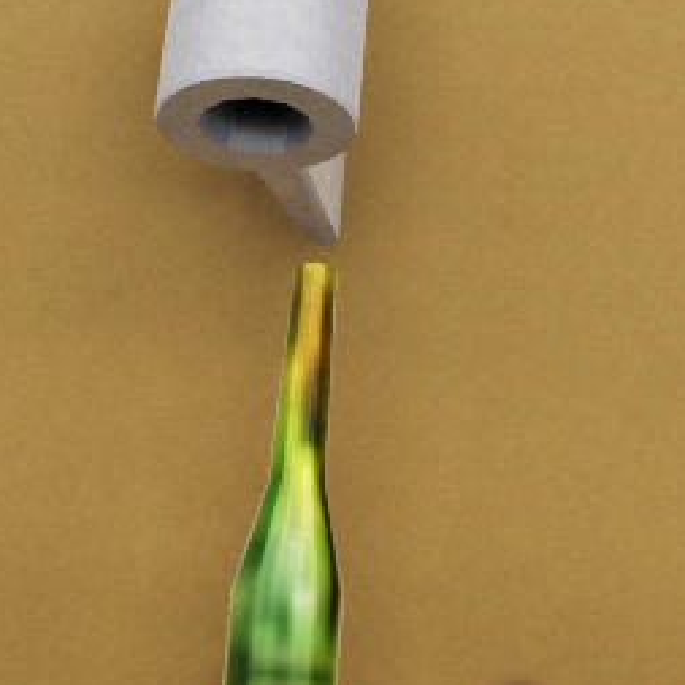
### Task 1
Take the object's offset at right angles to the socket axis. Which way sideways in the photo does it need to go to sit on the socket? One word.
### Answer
left
